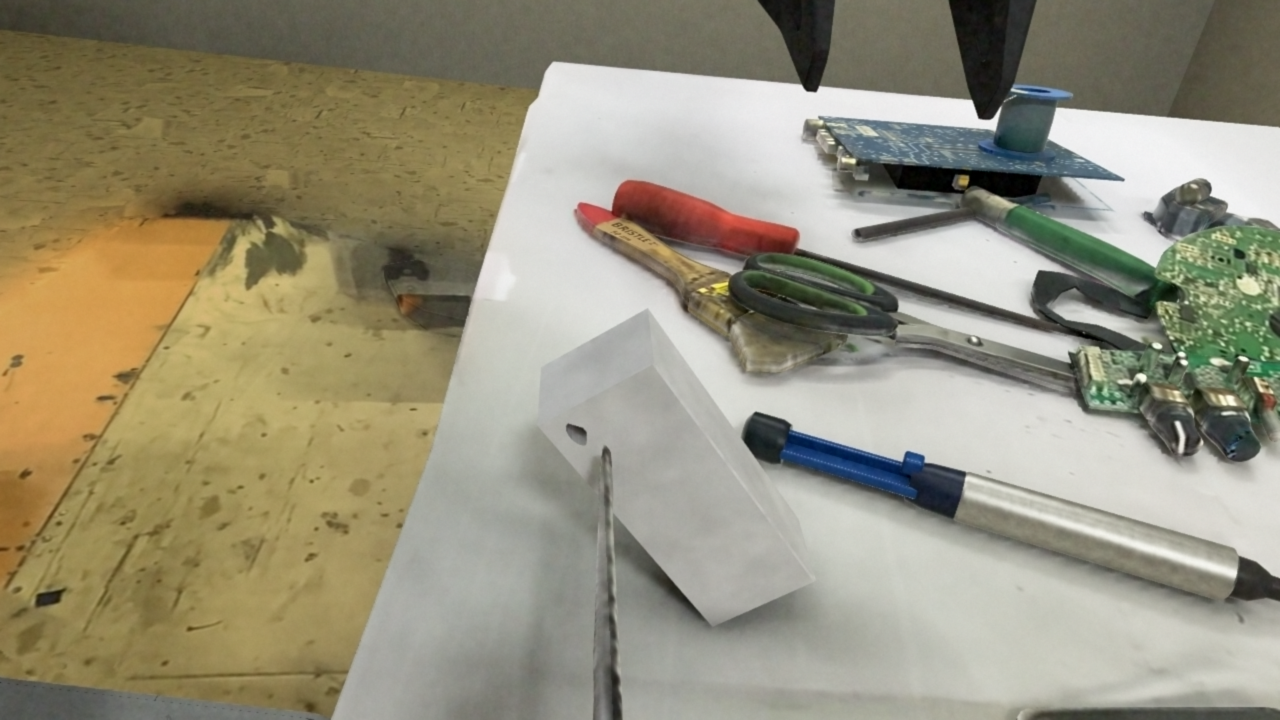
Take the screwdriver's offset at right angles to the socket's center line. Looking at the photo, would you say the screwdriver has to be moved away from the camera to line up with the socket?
Yes
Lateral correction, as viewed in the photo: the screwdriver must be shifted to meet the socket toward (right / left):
Left
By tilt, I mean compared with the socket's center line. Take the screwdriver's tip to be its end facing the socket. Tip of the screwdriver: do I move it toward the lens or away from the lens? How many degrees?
Toward the lens, 3°
